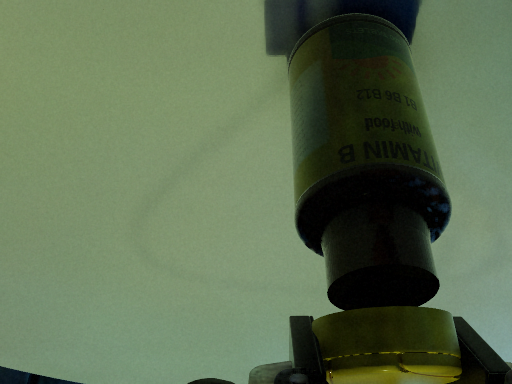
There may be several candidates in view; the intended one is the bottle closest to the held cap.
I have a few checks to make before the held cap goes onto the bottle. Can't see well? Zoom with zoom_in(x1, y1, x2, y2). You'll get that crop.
zoom_in(250, 164, 470, 384)
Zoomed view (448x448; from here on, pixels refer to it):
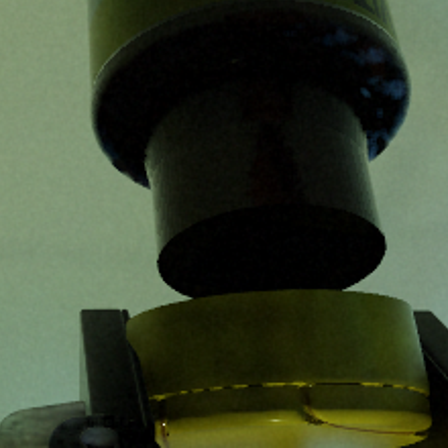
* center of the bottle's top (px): (269, 259)
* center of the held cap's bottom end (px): (265, 320)
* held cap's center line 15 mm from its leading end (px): (278, 432)
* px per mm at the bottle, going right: 7.1
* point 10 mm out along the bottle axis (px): (279, 325)
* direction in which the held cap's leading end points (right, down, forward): [-0.01, -0.91, 0.42]
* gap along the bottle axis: 8 mm
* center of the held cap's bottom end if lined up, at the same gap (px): (277, 312)
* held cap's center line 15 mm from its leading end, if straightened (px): (281, 427)
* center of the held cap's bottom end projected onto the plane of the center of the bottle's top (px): (258, 268)

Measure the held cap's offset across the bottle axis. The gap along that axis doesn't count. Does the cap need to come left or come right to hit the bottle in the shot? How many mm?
Right, 2 mm

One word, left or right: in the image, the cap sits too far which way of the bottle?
left

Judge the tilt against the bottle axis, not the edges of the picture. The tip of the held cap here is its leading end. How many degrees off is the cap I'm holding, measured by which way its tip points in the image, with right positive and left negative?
2°

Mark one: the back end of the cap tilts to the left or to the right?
left

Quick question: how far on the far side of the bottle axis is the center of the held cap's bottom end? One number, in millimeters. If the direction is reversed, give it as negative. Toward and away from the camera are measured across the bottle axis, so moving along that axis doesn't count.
+2

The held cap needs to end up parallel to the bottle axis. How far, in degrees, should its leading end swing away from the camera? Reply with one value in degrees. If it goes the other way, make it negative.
+13

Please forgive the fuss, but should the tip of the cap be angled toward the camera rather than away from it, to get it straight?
No
